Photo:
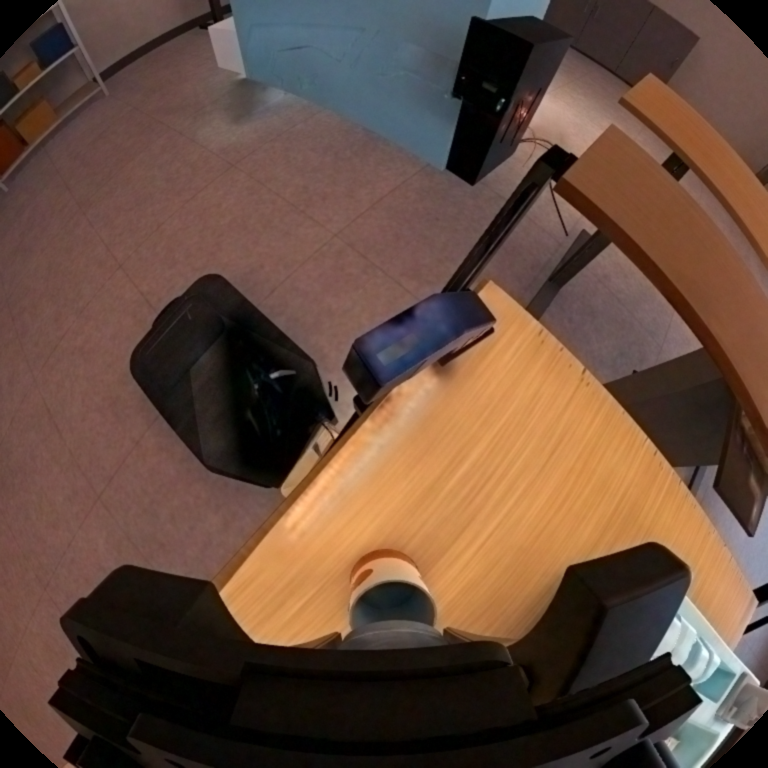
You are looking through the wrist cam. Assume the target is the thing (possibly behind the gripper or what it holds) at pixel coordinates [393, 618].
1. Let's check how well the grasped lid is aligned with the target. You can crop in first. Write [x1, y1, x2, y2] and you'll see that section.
[290, 540, 480, 730]
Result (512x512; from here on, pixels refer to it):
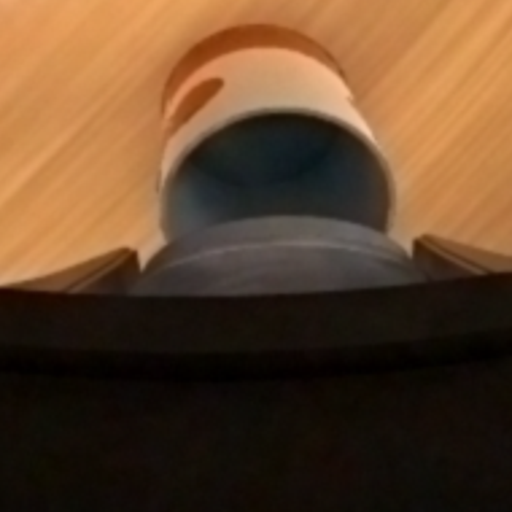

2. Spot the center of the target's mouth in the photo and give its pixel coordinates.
[278, 210]

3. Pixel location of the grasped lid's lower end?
[277, 288]

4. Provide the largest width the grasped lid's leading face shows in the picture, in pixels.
276

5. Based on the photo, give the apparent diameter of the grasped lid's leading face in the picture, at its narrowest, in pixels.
132

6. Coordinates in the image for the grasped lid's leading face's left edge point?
[141, 296]

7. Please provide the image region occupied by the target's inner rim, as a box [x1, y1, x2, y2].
[165, 112, 389, 299]

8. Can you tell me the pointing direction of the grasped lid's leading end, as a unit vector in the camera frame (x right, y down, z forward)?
[-0.02, -0.26, 0.97]

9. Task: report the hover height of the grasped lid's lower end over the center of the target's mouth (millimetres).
36

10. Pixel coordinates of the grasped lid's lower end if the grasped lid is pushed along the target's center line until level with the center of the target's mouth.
[259, 193]

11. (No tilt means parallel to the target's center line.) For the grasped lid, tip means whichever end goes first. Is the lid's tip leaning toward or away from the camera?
It's leaning toward the camera.

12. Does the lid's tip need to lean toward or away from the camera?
It needs to lean away from the camera.

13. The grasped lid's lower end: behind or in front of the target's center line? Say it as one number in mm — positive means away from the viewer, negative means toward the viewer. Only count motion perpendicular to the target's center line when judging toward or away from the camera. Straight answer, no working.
-5

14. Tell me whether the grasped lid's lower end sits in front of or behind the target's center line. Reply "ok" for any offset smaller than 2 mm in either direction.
In front

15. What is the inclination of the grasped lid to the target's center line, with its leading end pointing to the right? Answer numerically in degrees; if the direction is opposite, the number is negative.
7

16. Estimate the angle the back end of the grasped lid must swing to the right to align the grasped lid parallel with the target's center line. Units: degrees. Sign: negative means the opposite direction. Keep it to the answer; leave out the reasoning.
7
